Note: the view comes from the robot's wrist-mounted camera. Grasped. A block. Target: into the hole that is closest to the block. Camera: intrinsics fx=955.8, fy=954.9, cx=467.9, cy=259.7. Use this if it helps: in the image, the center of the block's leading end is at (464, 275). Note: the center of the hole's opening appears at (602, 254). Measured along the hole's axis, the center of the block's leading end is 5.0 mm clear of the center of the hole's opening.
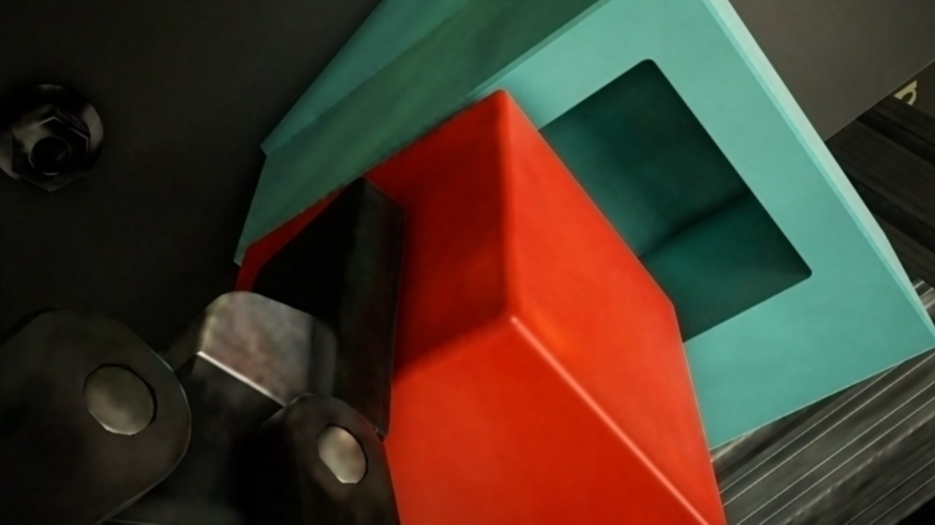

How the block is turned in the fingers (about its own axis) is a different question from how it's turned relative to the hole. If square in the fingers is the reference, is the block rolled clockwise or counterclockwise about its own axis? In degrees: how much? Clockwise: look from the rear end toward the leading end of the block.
clockwise, 10 degrees

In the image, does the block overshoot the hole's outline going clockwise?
Yes.

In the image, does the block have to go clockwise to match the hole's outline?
No.

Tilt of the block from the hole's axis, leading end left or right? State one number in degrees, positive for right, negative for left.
0

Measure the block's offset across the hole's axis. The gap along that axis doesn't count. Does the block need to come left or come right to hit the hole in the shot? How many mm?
Right, 21 mm

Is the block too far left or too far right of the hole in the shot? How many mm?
Left, 21 mm
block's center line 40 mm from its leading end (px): (461, 494)
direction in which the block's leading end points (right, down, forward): [0.00, -0.63, 0.78]
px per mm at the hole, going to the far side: 5.1
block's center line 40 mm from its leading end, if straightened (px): (459, 493)
